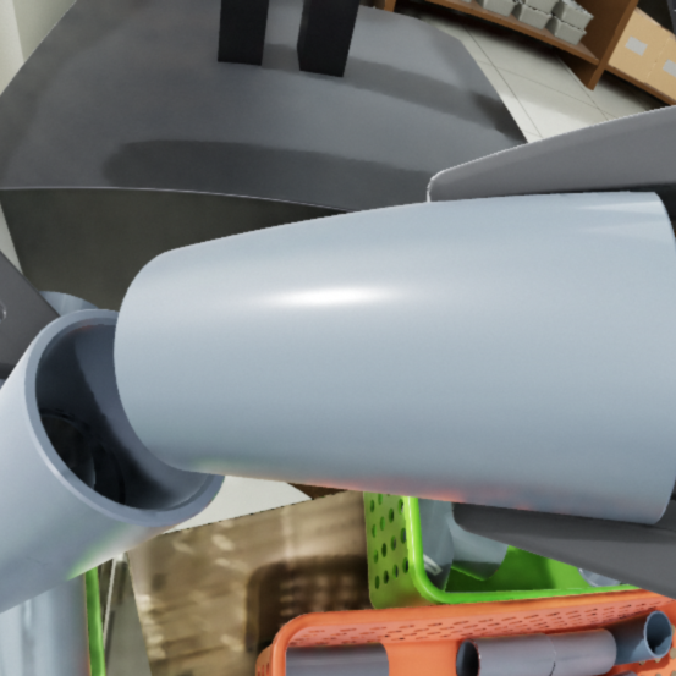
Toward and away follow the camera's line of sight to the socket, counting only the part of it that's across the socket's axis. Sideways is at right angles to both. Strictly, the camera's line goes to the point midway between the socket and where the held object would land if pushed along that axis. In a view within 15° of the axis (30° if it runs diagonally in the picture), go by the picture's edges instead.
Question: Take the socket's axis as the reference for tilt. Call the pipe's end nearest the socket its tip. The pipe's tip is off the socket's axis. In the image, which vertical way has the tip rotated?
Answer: Up
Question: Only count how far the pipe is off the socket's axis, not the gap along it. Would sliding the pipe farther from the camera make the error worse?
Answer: Yes
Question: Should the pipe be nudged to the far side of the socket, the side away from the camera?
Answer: No
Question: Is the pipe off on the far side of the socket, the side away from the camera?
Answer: Yes
